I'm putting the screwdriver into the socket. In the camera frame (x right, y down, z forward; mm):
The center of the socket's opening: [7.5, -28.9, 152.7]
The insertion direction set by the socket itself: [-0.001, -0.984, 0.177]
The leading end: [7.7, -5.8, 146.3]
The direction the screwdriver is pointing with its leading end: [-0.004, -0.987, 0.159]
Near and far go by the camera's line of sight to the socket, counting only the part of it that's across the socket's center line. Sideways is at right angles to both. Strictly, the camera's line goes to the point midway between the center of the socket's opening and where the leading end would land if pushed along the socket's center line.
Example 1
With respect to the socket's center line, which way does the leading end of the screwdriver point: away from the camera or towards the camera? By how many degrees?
towards, 1°
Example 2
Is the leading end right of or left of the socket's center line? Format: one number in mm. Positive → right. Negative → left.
0.3
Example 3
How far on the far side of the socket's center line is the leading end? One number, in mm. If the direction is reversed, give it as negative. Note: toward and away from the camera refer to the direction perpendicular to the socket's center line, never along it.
-2.1
